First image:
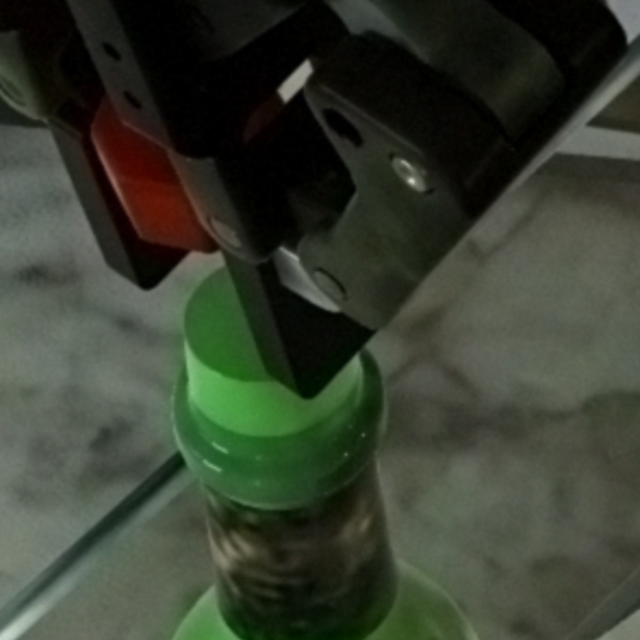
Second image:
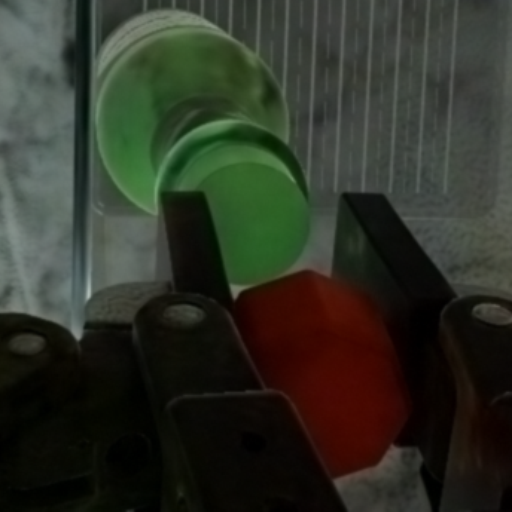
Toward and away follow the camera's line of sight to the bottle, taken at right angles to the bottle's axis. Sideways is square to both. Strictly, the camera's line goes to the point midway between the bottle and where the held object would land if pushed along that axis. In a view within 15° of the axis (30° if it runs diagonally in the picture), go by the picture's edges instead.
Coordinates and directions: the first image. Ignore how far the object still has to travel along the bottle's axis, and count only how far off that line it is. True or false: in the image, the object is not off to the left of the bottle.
False
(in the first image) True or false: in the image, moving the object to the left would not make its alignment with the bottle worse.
False
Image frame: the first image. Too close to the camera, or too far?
Too close.
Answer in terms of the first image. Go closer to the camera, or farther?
Farther.
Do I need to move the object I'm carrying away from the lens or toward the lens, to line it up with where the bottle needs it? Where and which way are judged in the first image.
I need to move it away from the lens.
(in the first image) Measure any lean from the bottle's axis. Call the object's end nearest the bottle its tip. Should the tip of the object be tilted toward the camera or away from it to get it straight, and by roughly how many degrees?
Toward the camera, 6.8°
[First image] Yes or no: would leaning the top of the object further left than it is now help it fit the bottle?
no
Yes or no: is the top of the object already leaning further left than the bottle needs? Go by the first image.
yes
